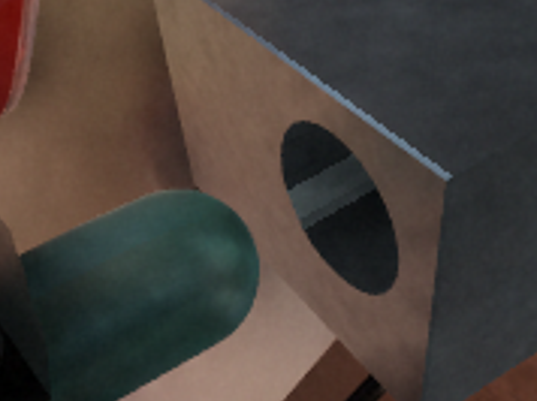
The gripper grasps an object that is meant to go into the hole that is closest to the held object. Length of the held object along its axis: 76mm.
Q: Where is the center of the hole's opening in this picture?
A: (334, 210)

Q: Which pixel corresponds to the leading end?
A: (249, 230)

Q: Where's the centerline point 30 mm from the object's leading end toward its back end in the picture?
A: (63, 331)

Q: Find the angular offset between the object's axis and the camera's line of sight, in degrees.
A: 85°

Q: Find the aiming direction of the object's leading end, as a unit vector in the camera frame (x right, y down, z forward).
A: [0.88, -0.48, -0.03]

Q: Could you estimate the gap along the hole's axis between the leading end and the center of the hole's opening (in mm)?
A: 11.7 mm

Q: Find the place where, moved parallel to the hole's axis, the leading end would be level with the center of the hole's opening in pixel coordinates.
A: (317, 192)

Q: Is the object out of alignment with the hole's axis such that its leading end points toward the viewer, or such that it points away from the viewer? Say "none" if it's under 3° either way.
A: Toward

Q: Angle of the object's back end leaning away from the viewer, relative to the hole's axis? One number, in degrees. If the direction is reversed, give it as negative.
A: +13

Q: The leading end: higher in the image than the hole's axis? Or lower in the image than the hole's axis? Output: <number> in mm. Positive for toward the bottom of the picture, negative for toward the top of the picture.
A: -3.3
